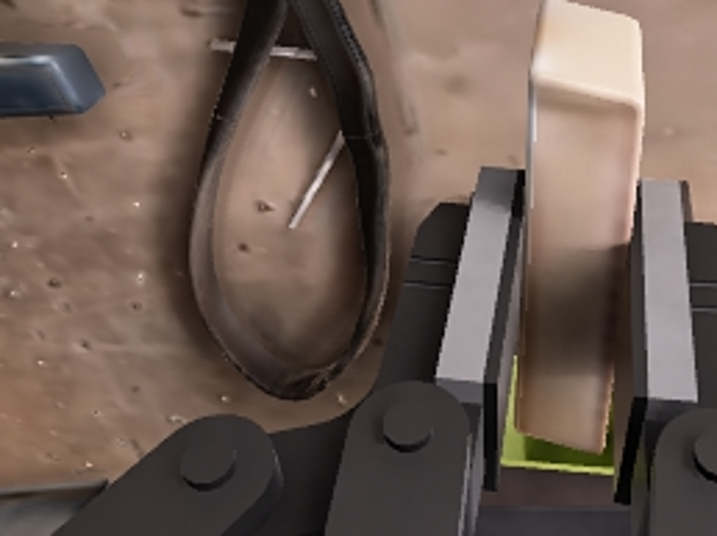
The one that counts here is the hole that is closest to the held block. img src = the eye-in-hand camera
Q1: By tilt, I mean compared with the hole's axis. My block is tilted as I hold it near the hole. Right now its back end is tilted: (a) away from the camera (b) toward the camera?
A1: b
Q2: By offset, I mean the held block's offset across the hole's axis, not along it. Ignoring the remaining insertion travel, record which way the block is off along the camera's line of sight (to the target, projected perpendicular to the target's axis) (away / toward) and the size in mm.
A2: Toward, 2 mm
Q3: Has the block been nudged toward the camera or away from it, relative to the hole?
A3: Toward it
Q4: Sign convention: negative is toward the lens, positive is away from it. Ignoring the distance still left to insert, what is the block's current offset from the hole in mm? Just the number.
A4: -2
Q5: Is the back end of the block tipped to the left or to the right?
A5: right
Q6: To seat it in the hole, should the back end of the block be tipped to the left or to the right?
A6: left
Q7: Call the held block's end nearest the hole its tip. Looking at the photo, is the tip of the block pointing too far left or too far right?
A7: It's pointing too far left.
